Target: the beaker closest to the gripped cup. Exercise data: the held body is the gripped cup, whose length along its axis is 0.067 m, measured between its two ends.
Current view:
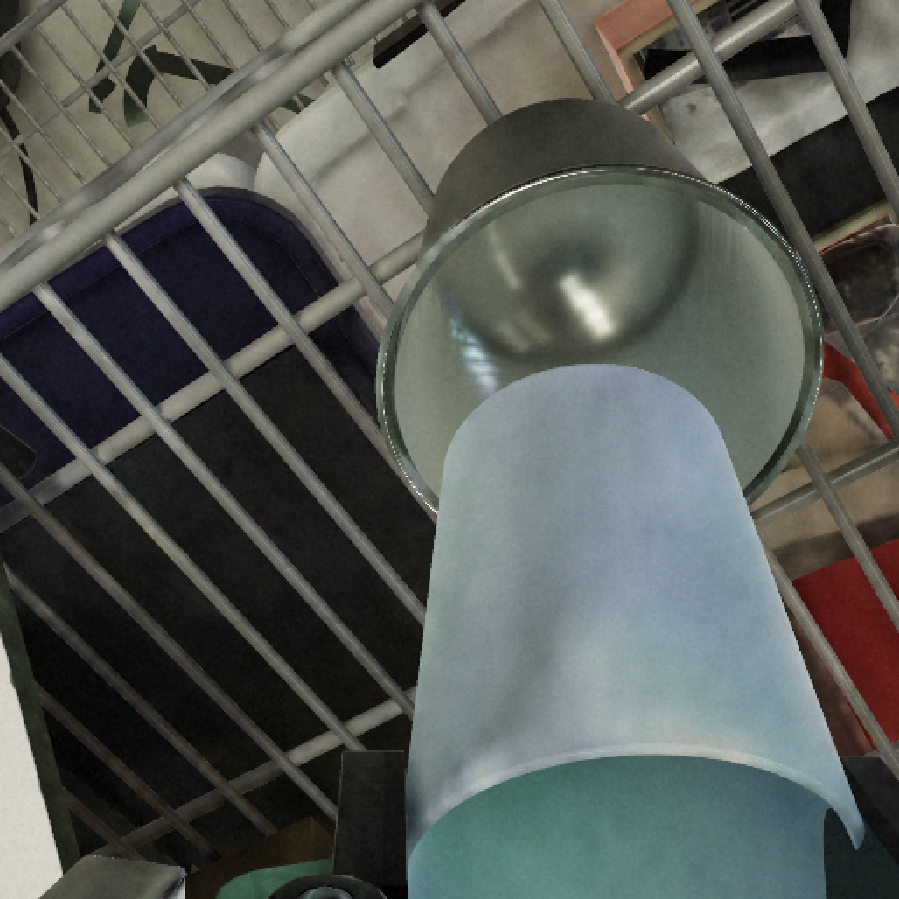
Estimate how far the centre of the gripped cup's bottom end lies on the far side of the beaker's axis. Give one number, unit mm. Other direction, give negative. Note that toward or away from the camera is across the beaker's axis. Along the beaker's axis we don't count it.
-9.0
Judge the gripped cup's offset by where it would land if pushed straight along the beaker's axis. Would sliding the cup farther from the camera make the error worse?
No
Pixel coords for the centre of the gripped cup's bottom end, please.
(581, 468)
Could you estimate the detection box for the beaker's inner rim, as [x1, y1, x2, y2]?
[384, 175, 813, 565]
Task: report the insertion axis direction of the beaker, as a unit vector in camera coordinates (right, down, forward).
[0.02, -0.62, 0.79]
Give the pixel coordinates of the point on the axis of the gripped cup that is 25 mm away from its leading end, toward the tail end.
(596, 599)
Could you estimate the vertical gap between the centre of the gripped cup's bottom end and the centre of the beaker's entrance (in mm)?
39.1
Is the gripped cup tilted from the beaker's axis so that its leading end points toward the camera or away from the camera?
Toward
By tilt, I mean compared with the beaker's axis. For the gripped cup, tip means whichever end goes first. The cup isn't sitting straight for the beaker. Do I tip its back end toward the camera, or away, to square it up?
Toward
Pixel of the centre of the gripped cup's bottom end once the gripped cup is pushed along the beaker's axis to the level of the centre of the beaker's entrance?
(558, 348)
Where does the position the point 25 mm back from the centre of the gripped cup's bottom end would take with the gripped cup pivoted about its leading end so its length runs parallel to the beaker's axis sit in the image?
(601, 566)
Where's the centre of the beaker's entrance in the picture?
(597, 389)
